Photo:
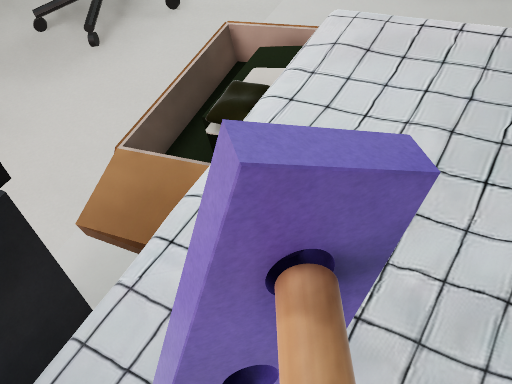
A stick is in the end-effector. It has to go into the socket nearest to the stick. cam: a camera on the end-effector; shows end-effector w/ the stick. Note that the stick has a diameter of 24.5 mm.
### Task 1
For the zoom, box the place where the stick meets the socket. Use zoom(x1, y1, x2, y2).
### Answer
zoom(200, 154, 430, 384)
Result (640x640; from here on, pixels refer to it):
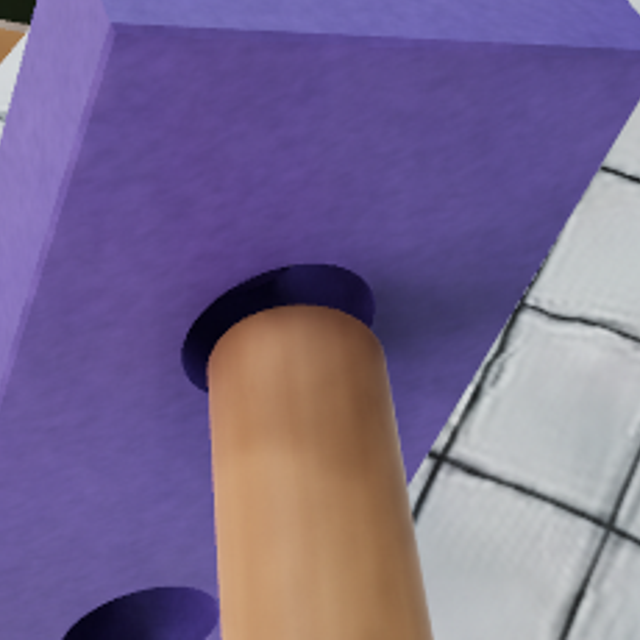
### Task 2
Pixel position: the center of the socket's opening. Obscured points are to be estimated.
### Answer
(279,334)
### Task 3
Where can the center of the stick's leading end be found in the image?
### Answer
(295,360)
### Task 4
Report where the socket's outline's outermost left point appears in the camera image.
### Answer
(185,374)
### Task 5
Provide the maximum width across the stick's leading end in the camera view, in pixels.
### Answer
177
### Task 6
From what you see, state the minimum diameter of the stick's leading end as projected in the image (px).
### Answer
115
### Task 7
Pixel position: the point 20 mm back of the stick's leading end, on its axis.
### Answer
(309,481)
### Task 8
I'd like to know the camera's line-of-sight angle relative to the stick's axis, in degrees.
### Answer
50.1
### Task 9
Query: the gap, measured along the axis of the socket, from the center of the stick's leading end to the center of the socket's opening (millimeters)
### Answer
5.2
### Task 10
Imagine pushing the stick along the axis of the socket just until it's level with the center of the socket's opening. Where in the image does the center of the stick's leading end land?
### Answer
(283,332)
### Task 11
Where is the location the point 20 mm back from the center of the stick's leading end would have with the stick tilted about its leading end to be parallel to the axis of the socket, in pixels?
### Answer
(347,480)
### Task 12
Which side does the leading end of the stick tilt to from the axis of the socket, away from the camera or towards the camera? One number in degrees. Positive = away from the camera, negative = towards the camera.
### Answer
6.9
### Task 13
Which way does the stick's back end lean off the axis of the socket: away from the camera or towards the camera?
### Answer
towards
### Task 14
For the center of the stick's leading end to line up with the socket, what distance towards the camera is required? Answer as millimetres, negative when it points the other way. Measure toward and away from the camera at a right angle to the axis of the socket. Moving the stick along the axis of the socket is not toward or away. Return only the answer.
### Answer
-0.1
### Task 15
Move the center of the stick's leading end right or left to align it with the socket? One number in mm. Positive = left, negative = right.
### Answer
0.6
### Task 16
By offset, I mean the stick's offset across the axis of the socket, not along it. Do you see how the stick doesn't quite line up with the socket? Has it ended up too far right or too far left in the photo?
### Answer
It's ended up too far right.
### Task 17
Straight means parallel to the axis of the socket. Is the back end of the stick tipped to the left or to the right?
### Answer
left
